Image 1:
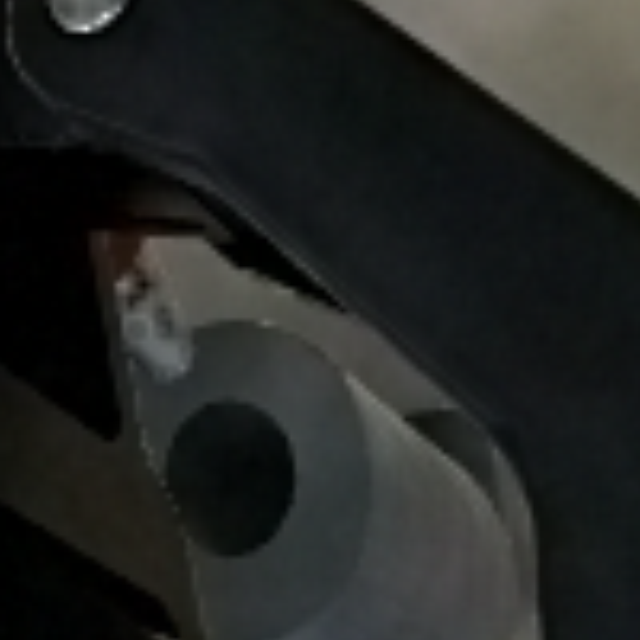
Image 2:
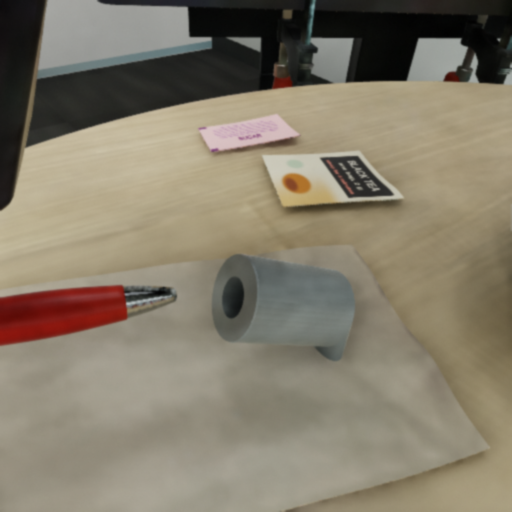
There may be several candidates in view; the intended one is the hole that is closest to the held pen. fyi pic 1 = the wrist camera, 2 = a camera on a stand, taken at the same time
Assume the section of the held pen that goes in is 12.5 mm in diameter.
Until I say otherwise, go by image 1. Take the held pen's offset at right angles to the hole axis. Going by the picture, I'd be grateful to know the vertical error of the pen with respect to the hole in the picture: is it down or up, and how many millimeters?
Up, 4.5 mm
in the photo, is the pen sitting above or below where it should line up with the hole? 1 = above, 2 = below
1
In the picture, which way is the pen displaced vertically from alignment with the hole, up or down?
Up
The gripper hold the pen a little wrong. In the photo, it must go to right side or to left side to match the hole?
Left side
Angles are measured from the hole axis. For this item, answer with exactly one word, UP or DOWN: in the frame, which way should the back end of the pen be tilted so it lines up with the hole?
DOWN
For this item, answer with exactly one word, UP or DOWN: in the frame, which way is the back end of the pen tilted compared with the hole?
UP
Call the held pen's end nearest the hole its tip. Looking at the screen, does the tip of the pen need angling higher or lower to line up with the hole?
Higher
